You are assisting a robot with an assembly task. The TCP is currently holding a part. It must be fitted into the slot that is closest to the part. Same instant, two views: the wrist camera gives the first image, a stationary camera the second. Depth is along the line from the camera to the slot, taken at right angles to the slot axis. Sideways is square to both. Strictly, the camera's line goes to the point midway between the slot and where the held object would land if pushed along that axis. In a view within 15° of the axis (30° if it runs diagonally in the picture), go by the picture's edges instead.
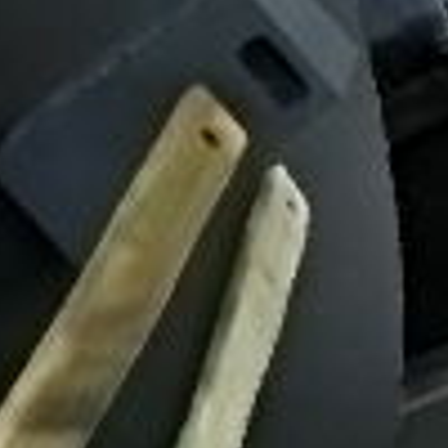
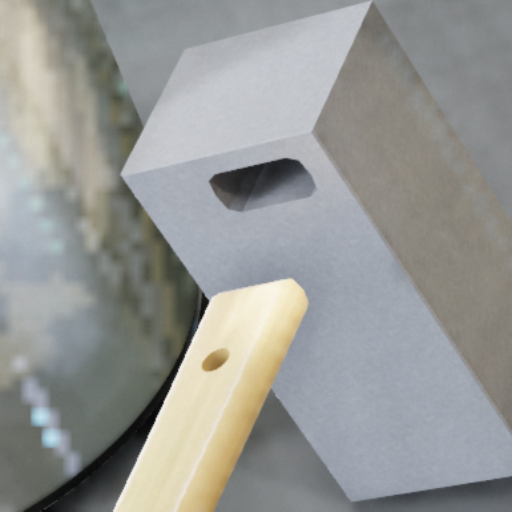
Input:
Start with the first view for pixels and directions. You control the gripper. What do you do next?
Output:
Shift the part 8.0 mm to the right and 10.9 mm nearer to the camera. Then guide it straight in.
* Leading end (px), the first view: (216, 115)
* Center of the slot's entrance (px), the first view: (273, 72)
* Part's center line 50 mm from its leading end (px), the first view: (170, 201)
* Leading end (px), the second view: (262, 294)
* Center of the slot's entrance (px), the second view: (263, 185)
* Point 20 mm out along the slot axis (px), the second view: (227, 261)
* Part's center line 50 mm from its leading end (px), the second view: (166, 499)
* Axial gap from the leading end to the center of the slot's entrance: 14.0 mm
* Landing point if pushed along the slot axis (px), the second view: (287, 241)
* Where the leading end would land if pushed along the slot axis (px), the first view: (226, 95)
